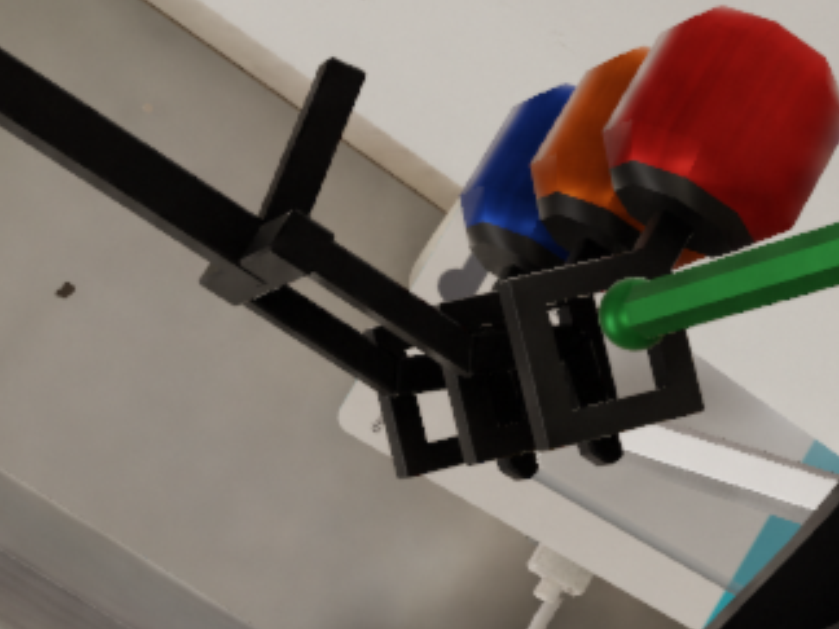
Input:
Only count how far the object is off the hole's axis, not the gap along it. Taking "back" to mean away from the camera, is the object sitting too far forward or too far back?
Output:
too far forward

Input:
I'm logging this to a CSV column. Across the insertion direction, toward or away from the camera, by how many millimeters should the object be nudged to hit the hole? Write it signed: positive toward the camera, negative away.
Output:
-5.0

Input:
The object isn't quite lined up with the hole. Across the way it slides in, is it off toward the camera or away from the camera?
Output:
toward

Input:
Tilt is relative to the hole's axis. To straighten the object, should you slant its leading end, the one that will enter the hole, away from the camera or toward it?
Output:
away

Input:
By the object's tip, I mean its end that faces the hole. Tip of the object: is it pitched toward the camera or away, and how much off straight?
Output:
Toward, 13°

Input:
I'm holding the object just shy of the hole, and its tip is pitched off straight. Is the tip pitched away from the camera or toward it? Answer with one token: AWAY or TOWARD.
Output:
TOWARD

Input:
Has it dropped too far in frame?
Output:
No

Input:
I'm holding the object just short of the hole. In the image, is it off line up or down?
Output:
up

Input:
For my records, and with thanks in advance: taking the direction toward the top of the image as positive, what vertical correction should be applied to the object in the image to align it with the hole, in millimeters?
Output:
-1.7 mm
